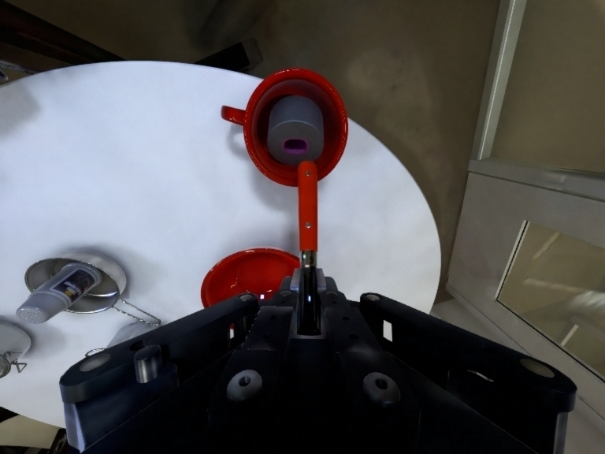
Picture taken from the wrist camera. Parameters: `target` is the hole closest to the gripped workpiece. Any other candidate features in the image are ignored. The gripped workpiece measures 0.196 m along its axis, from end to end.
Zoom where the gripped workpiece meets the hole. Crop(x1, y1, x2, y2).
crop(240, 110, 370, 240)
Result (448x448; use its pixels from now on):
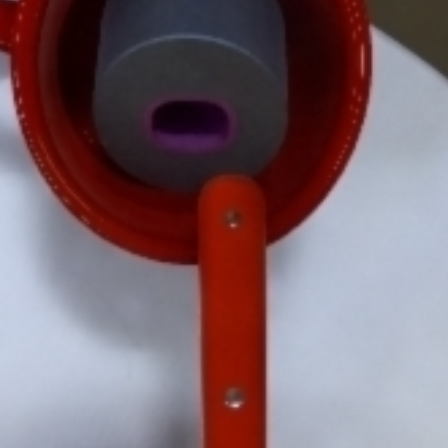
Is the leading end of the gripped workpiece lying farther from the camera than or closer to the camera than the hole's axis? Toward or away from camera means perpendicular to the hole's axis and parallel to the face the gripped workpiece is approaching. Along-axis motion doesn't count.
Farther
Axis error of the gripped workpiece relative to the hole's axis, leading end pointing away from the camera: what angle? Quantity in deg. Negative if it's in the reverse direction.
0.2
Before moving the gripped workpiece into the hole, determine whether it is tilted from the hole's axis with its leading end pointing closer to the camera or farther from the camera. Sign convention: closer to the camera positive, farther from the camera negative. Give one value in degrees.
-0.2
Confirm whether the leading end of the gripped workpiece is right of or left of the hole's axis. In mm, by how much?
Right, 11 mm
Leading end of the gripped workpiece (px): (231, 181)
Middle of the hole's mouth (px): (190, 125)
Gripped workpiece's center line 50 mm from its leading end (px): (233, 341)
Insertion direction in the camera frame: [0.01, -0.91, 0.41]
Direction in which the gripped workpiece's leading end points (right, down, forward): [0.00, -0.91, 0.42]
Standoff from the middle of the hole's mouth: 12 mm
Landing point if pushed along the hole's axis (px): (231, 148)
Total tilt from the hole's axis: 0.7 degrees
